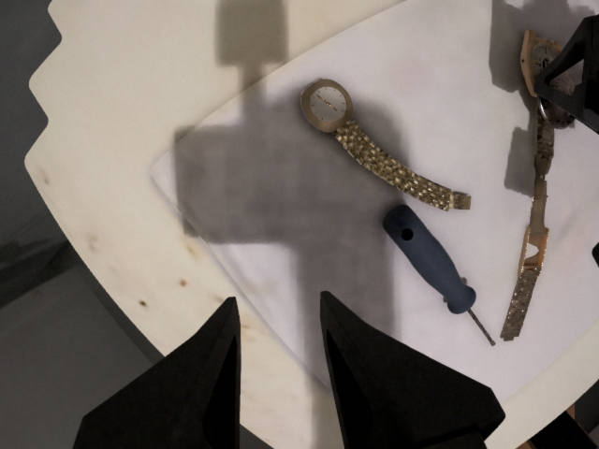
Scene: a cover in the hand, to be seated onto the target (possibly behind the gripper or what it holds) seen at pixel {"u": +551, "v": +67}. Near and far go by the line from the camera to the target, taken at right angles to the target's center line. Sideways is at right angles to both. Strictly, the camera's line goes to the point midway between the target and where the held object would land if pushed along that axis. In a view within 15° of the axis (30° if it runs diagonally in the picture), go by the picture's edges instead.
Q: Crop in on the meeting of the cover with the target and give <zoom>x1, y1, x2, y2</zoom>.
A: <zoom>409, 10, 599, 200</zoom>
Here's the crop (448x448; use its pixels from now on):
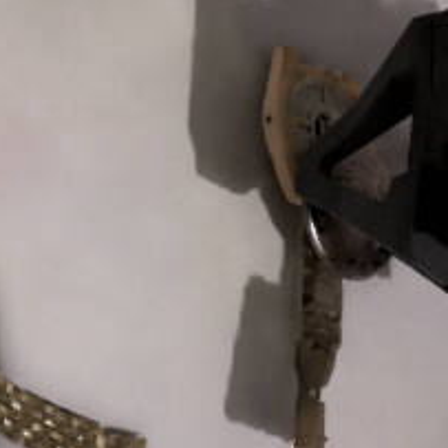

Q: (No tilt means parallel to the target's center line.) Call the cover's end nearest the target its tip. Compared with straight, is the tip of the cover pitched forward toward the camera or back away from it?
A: The tip is pitched back away from the camera.

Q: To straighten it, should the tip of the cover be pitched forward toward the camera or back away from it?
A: The tip should be pitched forward toward the camera.

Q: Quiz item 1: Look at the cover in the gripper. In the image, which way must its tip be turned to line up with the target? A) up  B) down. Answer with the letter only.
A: B

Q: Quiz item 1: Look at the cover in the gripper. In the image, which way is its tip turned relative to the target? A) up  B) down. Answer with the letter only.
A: A

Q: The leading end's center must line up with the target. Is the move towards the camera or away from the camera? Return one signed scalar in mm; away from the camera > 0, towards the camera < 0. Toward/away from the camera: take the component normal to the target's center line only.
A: 13.7

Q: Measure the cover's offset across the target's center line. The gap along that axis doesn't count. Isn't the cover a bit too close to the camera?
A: Yes

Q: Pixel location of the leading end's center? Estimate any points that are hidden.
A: (352, 204)

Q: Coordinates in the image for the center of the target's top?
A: (335, 135)

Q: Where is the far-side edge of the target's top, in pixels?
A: (374, 128)

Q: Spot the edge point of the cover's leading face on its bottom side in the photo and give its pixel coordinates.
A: (365, 279)

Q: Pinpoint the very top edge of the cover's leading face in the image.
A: (335, 128)

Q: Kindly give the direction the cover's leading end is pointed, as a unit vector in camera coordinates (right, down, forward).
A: [0.01, -0.34, 0.94]

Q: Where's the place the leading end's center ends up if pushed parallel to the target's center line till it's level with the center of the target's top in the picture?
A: (333, 207)

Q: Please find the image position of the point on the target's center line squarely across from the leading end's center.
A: (353, 130)
